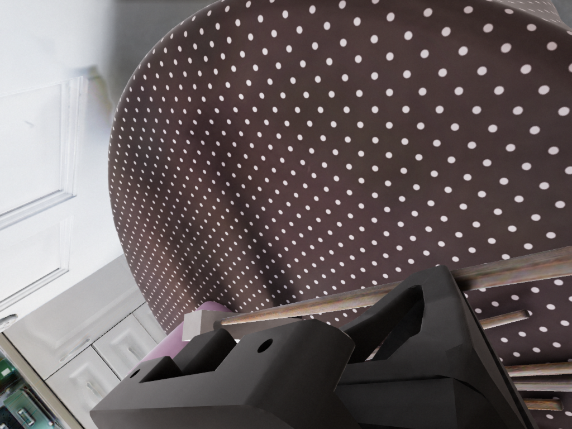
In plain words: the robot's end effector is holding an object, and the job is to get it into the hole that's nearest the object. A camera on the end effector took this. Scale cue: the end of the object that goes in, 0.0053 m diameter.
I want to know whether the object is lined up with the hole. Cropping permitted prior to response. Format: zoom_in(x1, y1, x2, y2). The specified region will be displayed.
zoom_in(180, 270, 280, 370)
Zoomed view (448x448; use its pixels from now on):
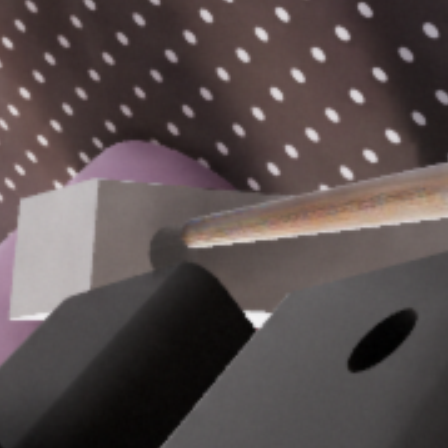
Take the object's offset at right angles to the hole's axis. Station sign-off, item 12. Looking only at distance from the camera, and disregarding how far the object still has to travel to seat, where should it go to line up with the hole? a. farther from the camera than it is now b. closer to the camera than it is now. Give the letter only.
b
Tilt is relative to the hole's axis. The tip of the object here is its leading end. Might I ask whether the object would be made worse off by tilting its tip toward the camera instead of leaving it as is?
No
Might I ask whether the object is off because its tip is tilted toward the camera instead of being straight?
No
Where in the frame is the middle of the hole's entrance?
(173, 252)
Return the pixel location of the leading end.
(192, 233)
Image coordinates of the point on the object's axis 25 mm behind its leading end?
(261, 220)
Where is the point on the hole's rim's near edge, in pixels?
(149, 257)
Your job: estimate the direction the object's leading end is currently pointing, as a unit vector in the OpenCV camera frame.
[-0.58, 0.31, 0.76]
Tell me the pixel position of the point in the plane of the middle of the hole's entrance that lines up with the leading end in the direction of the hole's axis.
(181, 235)
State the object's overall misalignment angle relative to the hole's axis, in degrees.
4.0
